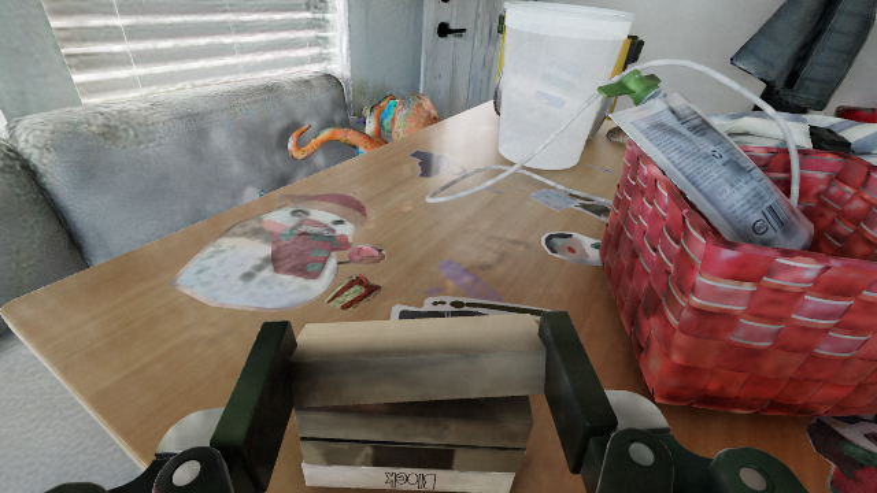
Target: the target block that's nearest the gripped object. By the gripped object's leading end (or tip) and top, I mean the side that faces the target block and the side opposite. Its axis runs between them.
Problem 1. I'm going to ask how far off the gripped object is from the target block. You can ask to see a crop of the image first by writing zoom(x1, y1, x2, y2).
zoom(160, 13, 640, 493)
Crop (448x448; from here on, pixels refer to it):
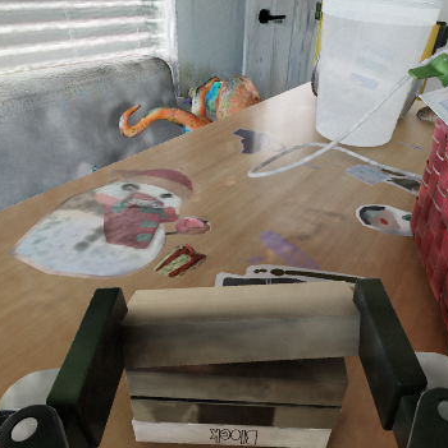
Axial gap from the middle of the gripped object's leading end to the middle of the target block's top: 8.8 mm
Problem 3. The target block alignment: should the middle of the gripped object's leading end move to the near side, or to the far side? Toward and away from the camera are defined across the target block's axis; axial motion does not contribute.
Far side
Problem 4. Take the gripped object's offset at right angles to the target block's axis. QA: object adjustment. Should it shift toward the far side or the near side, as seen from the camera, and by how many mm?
Far side, 4.4 mm
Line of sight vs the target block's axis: 37°
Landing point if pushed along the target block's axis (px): [242, 356]
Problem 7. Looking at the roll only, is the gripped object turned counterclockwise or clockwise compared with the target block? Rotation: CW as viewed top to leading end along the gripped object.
Counterclockwise
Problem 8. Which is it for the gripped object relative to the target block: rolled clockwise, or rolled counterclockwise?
Counterclockwise
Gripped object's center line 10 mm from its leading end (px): [242, 313]
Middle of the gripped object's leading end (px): [243, 340]
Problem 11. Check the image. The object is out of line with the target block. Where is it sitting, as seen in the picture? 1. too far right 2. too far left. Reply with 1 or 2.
1
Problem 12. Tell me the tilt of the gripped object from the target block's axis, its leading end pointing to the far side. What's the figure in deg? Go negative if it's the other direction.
-20
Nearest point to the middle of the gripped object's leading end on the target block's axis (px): [240, 329]
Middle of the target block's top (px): [239, 346]
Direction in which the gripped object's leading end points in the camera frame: [0.03, 0.97, 0.25]
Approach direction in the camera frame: [-0.07, 0.82, 0.56]
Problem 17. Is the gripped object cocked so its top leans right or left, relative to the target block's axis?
Left
